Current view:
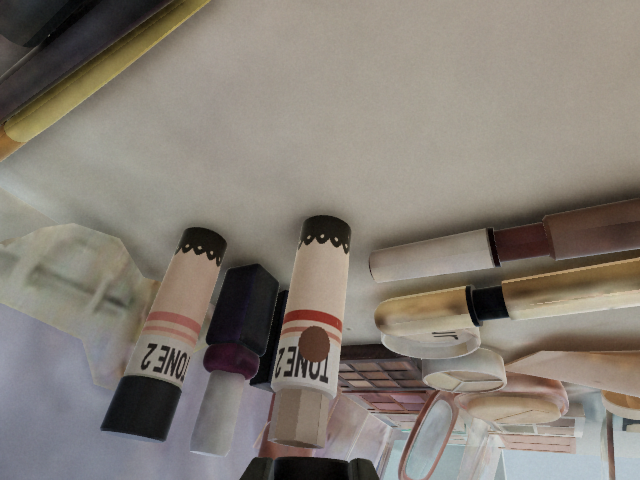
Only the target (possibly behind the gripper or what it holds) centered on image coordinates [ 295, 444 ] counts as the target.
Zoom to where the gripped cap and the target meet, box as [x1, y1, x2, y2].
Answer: [230, 300, 410, 480]
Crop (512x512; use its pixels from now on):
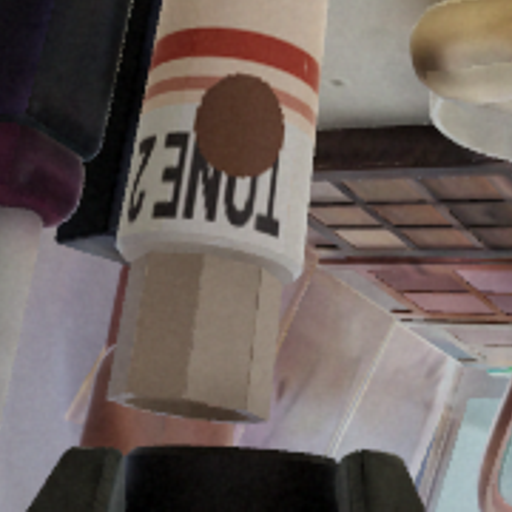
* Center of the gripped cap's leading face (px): [234, 455]
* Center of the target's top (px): [187, 410]
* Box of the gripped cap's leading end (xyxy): [125, 444, 343, 464]
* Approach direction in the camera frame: [0.12, -0.81, 0.57]
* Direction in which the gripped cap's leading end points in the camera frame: [0.04, -0.83, 0.56]
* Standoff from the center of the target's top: 3 mm
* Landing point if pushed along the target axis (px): [238, 415]
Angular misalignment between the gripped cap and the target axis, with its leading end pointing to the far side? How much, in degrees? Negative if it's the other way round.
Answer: -1
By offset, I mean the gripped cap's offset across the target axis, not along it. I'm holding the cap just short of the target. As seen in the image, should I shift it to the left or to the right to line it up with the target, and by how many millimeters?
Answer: To the left, 5 mm
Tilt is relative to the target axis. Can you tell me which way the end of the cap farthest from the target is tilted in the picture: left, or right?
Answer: Right
